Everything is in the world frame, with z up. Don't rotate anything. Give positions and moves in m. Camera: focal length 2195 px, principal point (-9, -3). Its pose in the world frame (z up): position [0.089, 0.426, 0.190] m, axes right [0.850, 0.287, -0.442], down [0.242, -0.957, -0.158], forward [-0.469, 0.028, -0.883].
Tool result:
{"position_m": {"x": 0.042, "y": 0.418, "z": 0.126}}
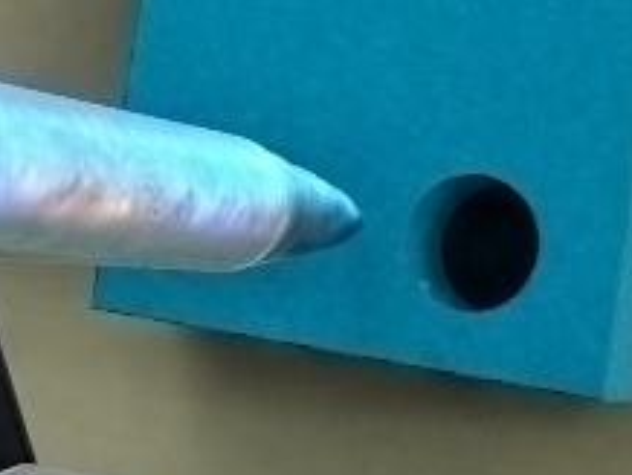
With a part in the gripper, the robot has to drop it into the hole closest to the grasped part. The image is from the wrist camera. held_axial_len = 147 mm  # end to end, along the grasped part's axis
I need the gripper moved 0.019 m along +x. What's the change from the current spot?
{"x": 0.019, "y": 0.000, "z": 0.000}

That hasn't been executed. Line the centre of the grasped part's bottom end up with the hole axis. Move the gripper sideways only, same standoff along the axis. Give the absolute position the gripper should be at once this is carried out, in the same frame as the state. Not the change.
{"x": 0.051, "y": 0.419, "z": 0.126}
